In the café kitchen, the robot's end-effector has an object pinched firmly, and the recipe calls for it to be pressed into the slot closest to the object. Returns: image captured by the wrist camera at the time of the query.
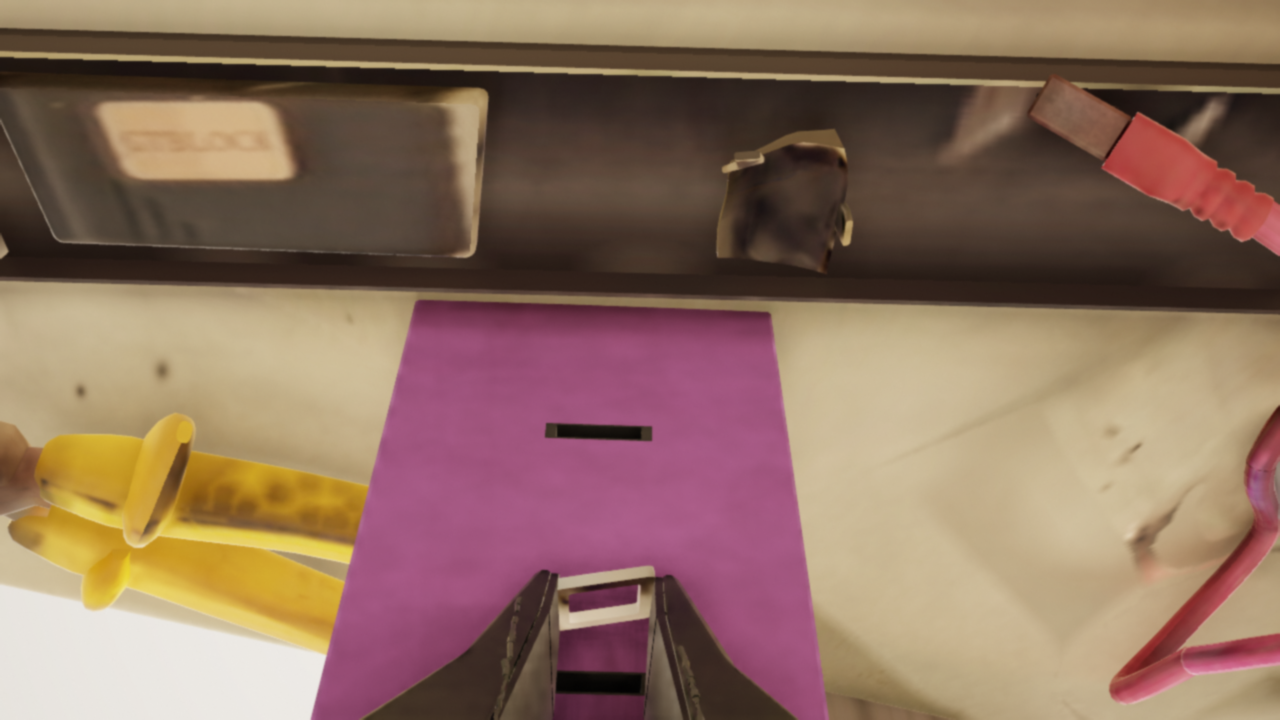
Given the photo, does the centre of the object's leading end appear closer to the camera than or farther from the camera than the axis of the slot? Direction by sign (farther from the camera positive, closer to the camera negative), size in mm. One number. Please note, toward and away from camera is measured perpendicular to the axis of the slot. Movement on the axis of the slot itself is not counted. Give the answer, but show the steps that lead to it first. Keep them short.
Leading end at [603, 619], slot at [588, 682]
Gap along the axis ≈ 7.5 mm
Pushed straight in, it lands at [602, 649]
Its miss has a component of 33.5 px farther from the camera
Scale that way ≈ 6.05 px/mm
Offset = 33.5 / 6.05 = 5.5 mm
Answer: 5.5
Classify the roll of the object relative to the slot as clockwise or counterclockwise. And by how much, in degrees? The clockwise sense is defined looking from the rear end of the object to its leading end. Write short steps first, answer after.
Across its leading end, its midline runs from [555, 626] to [650, 612]
Matched to the slot, that would run from [554, 617] to [651, 620]
So it's rolled about 11° counterclockwise
Answer: counterclockwise, 11°
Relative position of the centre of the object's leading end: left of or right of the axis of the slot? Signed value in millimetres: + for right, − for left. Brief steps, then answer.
Leading end at [603, 619], slot at [588, 682]
Gap along the axis ≈ 7.5 mm
Pushed straight in, it lands at [602, 649]
Its miss has a component of 12.3 px right
Scale that way ≈ 6.95 px/mm
Offset = 12.3 / 6.95 = 1.8 mm
Answer: 1.8
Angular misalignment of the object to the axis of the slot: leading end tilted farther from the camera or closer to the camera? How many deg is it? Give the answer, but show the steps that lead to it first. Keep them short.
If it were straight, the object would be seen about 35° from end-on
It's seen about 24° from end-on
Its rear end leans 35 - 24 = 11° closer to the camera, so its leading end points farther from the camera
Answer: farther, 11°
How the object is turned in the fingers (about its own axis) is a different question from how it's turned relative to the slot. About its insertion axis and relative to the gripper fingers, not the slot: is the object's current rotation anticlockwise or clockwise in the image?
anticlockwise
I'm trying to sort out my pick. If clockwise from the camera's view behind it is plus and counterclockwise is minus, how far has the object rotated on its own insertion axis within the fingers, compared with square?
-13°
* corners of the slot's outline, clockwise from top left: [536, 672], [641, 674], [641, 693], [534, 690]
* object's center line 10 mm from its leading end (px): [604, 588]
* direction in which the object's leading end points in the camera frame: [-0.05, 0.60, 0.80]
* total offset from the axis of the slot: 5.8 mm
